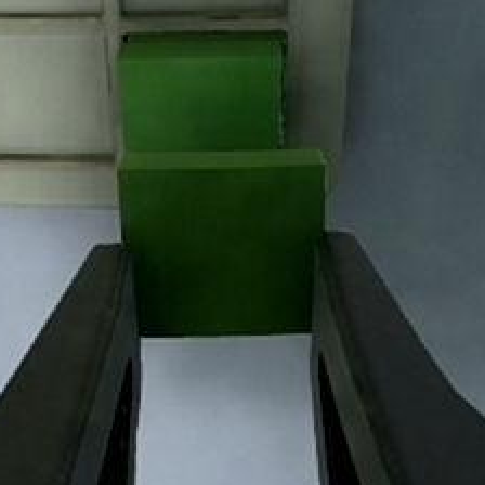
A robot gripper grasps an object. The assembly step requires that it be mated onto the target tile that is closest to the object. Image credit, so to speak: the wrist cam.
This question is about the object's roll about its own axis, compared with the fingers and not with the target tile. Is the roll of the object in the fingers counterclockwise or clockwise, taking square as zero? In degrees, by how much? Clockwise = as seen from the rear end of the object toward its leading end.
0°
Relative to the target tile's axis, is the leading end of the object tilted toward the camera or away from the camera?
away
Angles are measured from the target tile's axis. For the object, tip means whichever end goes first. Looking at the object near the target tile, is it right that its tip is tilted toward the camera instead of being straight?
No
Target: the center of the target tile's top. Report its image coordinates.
[201, 127]
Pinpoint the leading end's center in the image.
[222, 237]
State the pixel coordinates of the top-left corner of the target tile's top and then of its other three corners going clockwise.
[114, 59], [283, 55], [279, 187], [127, 190]
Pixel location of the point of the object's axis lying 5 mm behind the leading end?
[223, 256]
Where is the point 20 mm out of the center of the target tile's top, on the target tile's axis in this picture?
[200, 209]
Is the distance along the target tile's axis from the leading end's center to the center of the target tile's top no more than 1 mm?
no
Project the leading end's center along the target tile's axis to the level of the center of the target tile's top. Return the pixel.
[219, 127]
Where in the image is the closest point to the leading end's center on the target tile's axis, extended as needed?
[200, 238]
